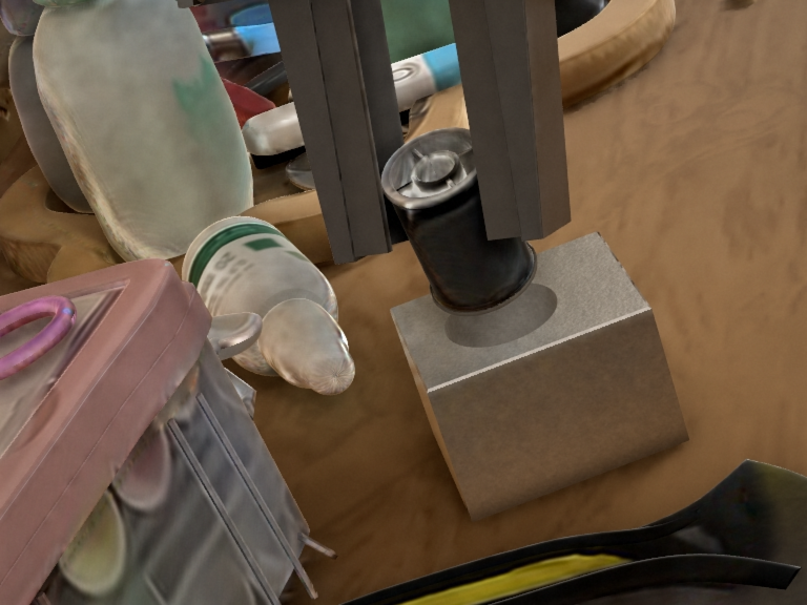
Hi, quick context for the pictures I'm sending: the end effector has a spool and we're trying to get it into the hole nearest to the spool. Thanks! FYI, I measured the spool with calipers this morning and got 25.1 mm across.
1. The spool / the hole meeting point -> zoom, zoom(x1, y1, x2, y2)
zoom(300, 110, 670, 480)
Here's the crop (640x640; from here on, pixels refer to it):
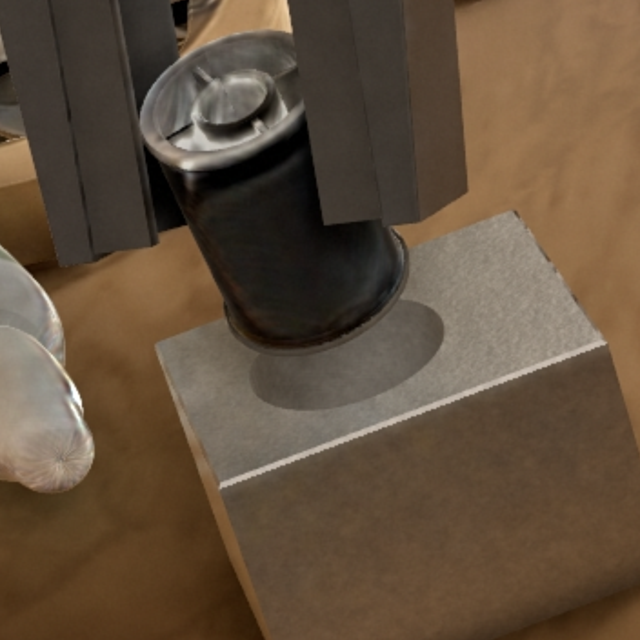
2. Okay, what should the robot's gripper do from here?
Tilt the spool's rear end 5 degrees right and 12 degrees farther from the camera, pivoting on its bottom. Shift the spool 0.9 mm right. Then guide it straight in.
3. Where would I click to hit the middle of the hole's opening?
(346, 353)
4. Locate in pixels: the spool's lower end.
(317, 286)
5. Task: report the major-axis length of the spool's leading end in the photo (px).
197 px
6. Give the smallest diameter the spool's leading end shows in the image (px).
124 px
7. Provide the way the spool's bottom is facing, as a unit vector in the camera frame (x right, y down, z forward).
[0.34, 0.70, 0.63]
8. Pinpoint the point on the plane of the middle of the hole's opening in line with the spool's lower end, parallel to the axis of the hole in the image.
(340, 356)
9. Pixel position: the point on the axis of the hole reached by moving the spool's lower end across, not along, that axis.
(323, 282)
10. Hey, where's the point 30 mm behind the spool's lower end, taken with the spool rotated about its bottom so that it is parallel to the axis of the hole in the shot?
(250, 83)
